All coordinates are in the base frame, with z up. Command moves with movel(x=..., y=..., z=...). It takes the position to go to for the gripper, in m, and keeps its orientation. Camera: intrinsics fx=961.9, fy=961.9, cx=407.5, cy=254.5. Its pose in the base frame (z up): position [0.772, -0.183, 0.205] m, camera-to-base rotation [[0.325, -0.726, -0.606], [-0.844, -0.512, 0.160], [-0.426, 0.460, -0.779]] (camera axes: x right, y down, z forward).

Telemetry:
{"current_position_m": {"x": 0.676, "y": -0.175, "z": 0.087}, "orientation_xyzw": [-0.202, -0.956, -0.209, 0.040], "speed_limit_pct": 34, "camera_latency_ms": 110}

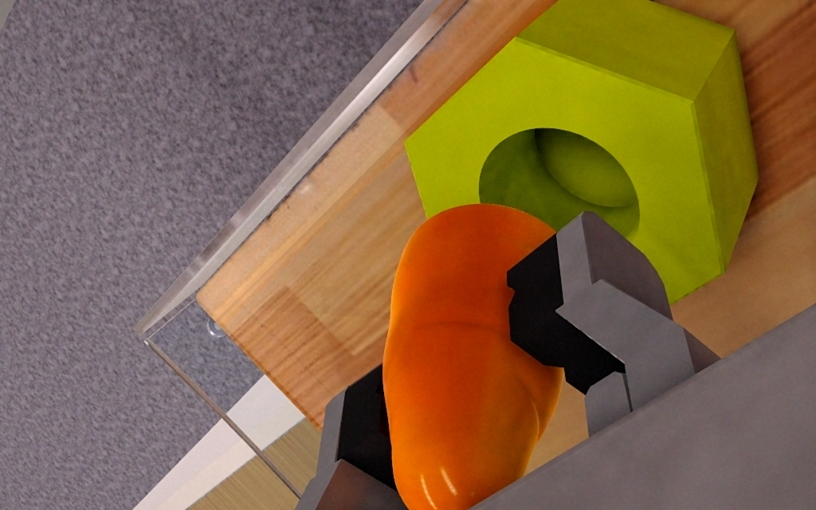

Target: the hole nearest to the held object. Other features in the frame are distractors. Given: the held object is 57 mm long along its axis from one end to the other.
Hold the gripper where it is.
movel(x=0.676, y=-0.175, z=0.087)

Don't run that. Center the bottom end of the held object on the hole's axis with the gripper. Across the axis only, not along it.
movel(x=0.678, y=-0.176, z=0.087)
